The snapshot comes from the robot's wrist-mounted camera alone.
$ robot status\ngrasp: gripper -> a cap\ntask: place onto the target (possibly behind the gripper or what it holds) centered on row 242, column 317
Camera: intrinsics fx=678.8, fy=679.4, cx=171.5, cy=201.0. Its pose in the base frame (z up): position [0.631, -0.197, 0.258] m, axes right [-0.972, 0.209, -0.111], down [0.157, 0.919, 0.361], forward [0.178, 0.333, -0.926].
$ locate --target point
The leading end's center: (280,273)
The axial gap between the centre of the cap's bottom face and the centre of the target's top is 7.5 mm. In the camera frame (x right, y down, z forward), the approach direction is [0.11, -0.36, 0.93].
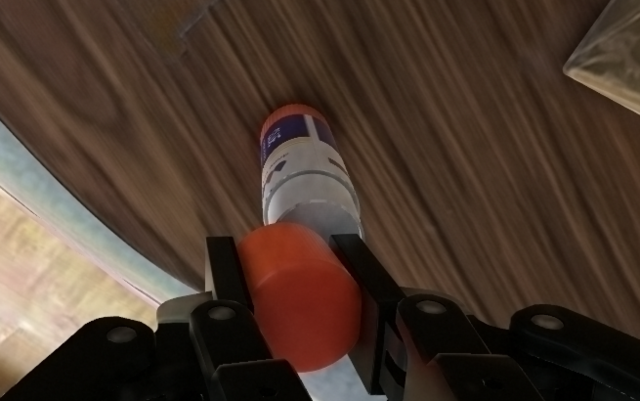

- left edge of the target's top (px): (269,248)

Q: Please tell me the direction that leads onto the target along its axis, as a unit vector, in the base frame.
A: [0.00, 0.00, -1.00]

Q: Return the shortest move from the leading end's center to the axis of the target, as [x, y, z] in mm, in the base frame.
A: [-10.1, -3.3, 0.0]
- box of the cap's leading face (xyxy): [226, 221, 333, 323]

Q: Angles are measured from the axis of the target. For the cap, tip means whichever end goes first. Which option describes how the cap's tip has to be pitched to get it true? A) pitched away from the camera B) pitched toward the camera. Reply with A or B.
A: B

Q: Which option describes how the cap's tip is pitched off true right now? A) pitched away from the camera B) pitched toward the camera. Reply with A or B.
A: A

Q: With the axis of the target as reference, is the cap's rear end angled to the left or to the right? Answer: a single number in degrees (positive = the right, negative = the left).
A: 10

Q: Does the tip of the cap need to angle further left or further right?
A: Further right
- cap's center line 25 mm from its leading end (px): (304,318)

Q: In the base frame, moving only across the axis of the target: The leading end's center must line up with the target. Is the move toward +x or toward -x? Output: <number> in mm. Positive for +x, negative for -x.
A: -10.1

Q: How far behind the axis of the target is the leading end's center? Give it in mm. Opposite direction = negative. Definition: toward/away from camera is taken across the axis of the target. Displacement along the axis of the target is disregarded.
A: 3.5

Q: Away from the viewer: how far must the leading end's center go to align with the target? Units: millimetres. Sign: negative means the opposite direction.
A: -3.5
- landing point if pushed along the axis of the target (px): (279,260)
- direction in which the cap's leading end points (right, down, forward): [-0.05, -0.28, 0.96]
